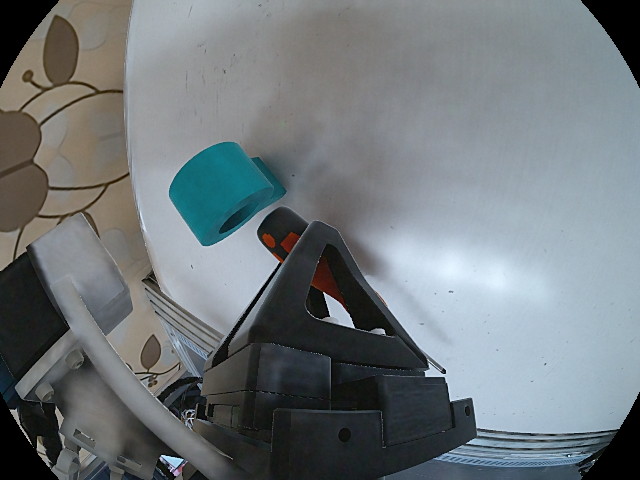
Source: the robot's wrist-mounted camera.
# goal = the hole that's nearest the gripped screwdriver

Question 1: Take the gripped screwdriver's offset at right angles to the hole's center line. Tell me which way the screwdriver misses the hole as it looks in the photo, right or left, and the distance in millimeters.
Right, 11.5 millimeters
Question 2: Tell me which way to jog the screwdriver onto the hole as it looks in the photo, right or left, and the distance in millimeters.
Left, 11.5 millimeters
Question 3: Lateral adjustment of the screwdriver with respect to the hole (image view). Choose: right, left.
Left
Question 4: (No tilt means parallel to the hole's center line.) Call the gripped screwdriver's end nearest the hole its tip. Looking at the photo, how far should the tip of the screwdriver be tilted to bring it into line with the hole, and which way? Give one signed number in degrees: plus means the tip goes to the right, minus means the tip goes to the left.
8°
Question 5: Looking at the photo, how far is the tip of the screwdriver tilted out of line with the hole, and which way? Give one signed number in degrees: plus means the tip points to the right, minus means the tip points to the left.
-8°
